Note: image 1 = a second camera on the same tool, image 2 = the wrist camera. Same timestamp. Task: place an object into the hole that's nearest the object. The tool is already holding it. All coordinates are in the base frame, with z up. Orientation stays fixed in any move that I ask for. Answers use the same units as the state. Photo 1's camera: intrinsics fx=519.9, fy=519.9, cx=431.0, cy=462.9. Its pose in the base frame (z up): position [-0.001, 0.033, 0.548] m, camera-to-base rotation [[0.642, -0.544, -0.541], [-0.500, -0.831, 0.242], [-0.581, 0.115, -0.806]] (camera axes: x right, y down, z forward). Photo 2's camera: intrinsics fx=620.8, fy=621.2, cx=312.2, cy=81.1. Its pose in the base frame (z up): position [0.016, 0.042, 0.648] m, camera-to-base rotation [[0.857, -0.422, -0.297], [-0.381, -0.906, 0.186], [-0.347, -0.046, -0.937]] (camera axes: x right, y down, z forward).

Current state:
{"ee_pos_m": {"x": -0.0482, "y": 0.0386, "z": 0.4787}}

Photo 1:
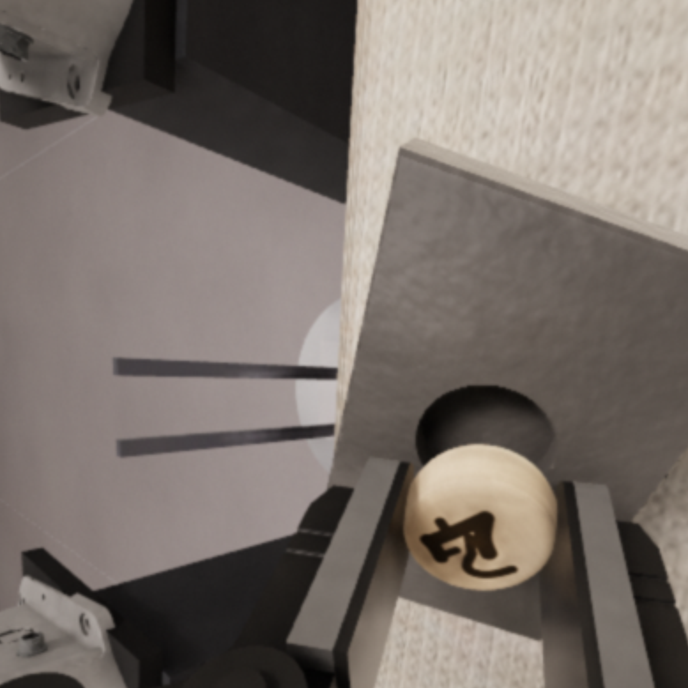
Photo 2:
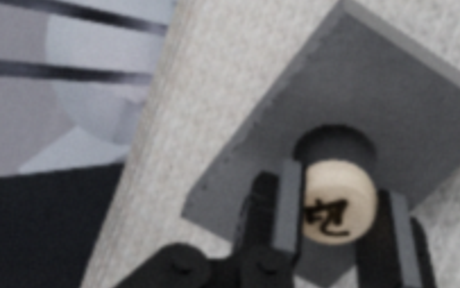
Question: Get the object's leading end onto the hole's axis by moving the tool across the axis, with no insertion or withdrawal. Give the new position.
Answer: {"x": -0.0466, "y": 0.0403, "z": 0.4800}
